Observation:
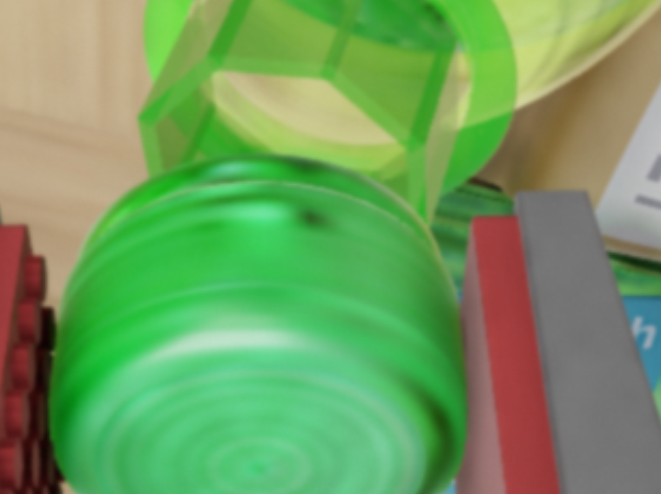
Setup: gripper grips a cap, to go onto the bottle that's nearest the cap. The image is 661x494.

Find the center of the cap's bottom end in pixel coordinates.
(258, 287)

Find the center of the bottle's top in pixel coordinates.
(282, 178)

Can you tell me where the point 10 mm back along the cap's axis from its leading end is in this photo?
(259, 388)

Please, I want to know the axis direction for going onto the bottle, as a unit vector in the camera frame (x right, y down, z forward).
[0.28, -0.73, 0.63]

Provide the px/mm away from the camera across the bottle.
9.2

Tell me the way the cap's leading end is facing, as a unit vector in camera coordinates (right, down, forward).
[0.01, -0.76, 0.64]

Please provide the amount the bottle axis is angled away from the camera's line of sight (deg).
44

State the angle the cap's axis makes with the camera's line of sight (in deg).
47

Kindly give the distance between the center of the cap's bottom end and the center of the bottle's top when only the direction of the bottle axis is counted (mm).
9.0

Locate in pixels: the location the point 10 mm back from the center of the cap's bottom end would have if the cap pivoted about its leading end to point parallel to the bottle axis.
(222, 383)

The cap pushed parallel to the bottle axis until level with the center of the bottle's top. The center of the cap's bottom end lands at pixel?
(288, 209)

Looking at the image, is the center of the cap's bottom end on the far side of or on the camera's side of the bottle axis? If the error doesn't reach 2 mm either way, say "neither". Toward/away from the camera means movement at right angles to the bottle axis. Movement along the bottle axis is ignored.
Far side

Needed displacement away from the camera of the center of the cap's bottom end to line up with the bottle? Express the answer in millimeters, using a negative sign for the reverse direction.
-3.0
